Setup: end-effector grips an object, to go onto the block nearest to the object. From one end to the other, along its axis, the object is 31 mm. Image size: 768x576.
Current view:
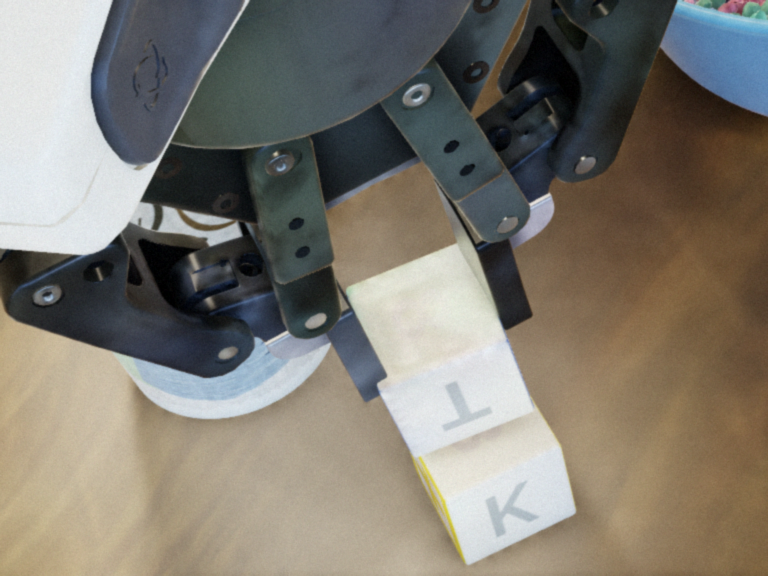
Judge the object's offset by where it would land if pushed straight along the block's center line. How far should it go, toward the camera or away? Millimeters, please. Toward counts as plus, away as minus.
+10.7 mm
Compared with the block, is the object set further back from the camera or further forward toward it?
Further back
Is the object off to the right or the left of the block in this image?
The left
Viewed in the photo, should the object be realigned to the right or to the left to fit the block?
Right
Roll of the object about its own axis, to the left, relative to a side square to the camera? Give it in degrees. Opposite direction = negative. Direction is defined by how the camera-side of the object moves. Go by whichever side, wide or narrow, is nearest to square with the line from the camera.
4
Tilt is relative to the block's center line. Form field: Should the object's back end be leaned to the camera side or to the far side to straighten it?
The back end should be leaned 6° to the far side.
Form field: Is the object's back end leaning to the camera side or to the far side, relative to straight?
The back end leans 6° to the camera side.
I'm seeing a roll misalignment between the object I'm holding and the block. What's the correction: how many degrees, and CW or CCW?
8° CCW
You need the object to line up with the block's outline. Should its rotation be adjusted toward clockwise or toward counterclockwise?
It should be adjusted toward counterclockwise.
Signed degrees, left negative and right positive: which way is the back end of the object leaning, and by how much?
-4°
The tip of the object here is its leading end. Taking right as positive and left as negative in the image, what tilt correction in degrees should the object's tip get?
-4°
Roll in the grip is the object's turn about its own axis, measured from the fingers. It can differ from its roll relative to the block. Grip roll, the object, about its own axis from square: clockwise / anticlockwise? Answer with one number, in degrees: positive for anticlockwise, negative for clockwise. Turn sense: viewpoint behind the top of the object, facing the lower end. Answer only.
-8
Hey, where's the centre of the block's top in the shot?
[476, 427]
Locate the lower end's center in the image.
[456, 384]
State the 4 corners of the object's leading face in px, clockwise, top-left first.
[378, 357], [497, 310], [537, 412], [414, 460]
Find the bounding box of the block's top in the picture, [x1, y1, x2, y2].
[393, 356, 562, 502]
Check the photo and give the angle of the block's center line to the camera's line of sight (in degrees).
36°
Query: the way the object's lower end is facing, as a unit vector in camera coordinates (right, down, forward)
[0.26, 0.53, 0.81]
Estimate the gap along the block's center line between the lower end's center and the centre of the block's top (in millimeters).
3.8 mm
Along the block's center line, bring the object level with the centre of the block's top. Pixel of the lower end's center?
[459, 393]
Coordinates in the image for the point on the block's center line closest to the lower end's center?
[473, 418]
